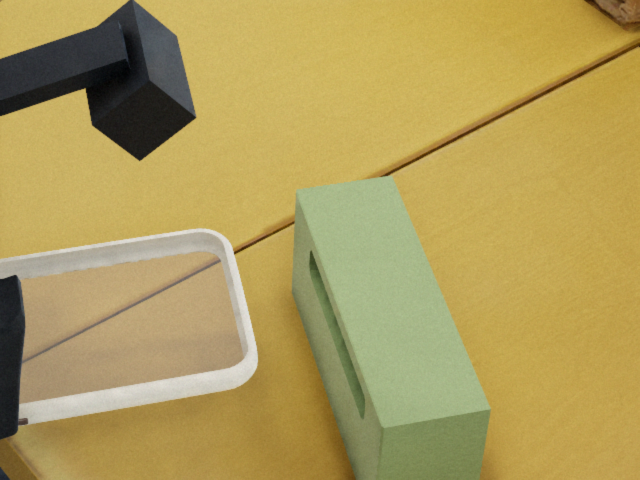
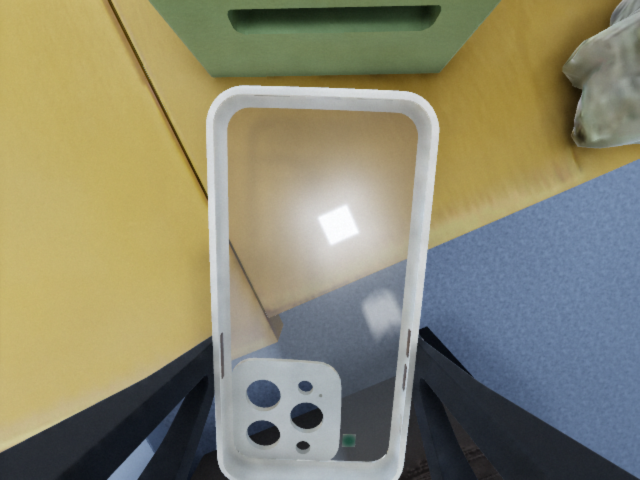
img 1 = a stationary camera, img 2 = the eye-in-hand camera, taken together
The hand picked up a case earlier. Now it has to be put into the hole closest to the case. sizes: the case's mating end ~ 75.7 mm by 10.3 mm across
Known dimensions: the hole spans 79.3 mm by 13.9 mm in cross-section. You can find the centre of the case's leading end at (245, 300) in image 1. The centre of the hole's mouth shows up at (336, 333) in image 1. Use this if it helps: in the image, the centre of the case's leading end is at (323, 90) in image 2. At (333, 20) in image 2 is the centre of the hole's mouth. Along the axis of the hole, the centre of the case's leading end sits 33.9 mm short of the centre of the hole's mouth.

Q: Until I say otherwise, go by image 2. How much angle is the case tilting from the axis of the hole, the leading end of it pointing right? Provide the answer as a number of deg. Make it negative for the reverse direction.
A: 3.0
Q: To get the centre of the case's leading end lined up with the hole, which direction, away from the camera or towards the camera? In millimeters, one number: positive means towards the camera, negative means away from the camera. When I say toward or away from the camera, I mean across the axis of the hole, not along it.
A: -20.6
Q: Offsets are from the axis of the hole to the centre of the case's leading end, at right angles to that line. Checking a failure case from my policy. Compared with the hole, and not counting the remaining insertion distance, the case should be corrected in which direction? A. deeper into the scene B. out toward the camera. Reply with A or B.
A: A
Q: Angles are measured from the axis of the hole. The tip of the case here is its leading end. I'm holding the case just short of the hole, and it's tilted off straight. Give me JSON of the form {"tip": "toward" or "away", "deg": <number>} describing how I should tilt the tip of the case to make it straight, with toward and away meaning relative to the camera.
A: {"tip": "away", "deg": 3.5}
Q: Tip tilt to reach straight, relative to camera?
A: 3.5° away from the camera.
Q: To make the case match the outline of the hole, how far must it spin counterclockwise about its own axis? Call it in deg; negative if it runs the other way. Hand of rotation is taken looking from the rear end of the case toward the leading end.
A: -0.3
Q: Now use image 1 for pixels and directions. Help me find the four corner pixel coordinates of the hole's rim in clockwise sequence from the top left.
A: (310, 246), (365, 399), (363, 425), (308, 272)
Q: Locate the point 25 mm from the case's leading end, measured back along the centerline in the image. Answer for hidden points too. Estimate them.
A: (177, 312)
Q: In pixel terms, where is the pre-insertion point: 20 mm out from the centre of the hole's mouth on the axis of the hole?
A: (283, 341)
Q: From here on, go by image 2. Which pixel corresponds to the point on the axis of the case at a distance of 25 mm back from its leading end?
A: (320, 169)
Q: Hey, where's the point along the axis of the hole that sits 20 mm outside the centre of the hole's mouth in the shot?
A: (333, 75)
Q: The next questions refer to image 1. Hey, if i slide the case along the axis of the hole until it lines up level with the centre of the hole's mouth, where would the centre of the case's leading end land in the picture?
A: (335, 286)
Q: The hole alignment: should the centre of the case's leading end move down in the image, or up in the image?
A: down
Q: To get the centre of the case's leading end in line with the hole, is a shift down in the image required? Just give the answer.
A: yes
